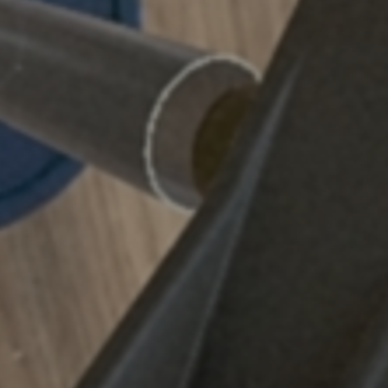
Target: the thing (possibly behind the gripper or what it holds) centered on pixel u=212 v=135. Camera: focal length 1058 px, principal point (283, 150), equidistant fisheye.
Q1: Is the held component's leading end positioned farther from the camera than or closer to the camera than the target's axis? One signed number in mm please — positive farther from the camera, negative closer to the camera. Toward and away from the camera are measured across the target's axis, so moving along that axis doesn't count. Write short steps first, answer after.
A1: Leading end at (240, 148), target at (212, 135)
Gap along the axis ≈ 2.9 mm
Pushed straight in, it lands at (224, 142)
Its miss has a component of 13.4 px farther from the camera
Scale that way ≈ 6.15 px/mm
Offset = 13.4 / 6.15 = 2.2 mm
Answer: 2.2
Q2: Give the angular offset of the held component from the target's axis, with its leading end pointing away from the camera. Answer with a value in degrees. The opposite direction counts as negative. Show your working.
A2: If it were straight, the held component would be seen about 46° from end-on
It's seen about 46° from end-on
Its rear end leans 46 - 46 = 0°
Answer: 0
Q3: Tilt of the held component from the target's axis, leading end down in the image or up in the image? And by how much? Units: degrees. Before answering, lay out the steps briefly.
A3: Leading end at (240, 148)
10 mm back along its center line: (303, 170)
If it were straight, that would be at (301, 172)
The difference has a component of 2.8 px up in the image
At about 9.19 px/mm, that's 2.8 / 9.19 = 0.3 mm
Its rear end leans asin(0.3 / 10) = 2° that way, so its leading end points down in the image
Answer: Down, 2 degrees
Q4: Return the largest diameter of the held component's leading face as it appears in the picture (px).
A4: 138 px
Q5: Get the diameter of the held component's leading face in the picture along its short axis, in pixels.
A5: 95 px
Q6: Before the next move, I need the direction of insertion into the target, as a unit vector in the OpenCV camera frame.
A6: [-0.69, -0.26, 0.67]
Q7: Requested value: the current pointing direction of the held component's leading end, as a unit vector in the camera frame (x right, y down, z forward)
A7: [-0.71, -0.24, 0.66]
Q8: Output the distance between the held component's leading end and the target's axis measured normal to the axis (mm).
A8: 2.2 mm
